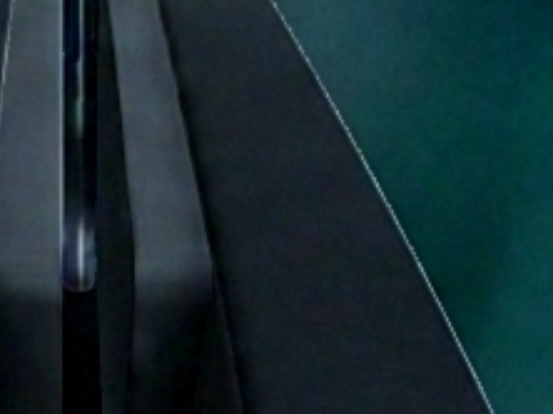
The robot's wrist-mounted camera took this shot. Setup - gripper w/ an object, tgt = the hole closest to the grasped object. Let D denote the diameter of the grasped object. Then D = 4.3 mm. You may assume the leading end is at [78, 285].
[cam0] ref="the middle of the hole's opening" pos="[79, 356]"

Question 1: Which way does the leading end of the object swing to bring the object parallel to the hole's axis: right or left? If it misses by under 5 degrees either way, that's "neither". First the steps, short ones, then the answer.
Leading end at [78, 285]
20 mm back along its center line: [79, 74]
If it were straight, that would be at [73, 86]
The difference has a component of 6.6 px right
At about 12.53 px/mm, that's 6.6 / 12.53 = 0.5 mm
Its rear end leans asin(0.5 / 20) = 1° that way, so its leading end points left
=> neither
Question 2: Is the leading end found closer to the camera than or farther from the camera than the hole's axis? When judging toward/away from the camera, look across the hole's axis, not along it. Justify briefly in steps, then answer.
Leading end at [78, 285], hole at [79, 356]
Gap along the axis ≈ 2.0 mm
Pushed straight in, it lands at [78, 301]
Its miss has a component of 55.0 px farther from the camera
Scale that way ≈ 7.54 px/mm
Offset = 55.0 / 7.54 = 7.3 mm
=> Farther
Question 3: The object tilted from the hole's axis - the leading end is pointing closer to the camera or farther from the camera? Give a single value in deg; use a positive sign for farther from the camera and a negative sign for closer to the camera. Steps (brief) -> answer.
If it were straight, the object would be seen about 50° from end-on
It's seen about 58° from end-on
Its rear end leans 58 - 50 = 8° farther from the camera, so its leading end points closer to the camera
=> -8
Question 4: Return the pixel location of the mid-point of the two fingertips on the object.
[79, 84]
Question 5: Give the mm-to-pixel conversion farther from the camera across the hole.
8.1
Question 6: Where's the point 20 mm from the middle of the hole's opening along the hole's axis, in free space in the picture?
[74, 155]
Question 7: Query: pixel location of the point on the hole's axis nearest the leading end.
[79, 339]
